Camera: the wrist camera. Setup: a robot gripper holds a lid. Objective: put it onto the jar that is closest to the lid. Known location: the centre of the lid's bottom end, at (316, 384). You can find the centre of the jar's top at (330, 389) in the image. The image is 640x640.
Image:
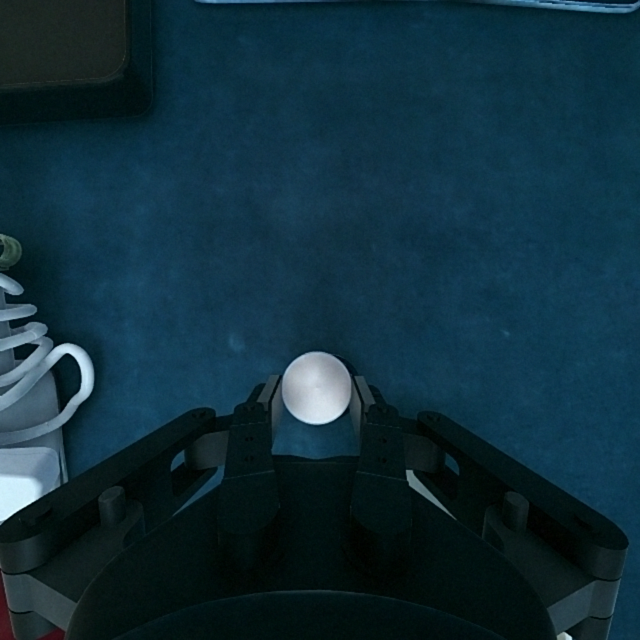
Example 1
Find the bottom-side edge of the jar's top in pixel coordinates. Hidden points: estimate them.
(330, 420)

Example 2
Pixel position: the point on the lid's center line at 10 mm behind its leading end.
(316, 387)

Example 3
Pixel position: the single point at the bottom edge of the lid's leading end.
(316, 418)

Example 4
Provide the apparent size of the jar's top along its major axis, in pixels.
60

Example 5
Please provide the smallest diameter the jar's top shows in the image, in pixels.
58

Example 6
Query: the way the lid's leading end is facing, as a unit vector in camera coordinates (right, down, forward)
[-0.01, 0.09, 1.00]

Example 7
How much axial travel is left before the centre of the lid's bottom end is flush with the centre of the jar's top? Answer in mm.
Hard to tell when looking along the axis: probably 0 to 17 mm. A side view would settle it.

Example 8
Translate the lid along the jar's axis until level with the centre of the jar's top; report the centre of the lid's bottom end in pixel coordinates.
(316, 383)

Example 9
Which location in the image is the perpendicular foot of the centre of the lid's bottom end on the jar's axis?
(330, 390)

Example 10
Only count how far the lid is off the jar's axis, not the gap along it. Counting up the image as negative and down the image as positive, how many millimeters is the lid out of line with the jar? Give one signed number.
-4 mm

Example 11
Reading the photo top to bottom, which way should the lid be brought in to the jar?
Toward the bottom

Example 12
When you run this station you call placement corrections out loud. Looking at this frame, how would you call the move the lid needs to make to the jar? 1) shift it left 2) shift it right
2
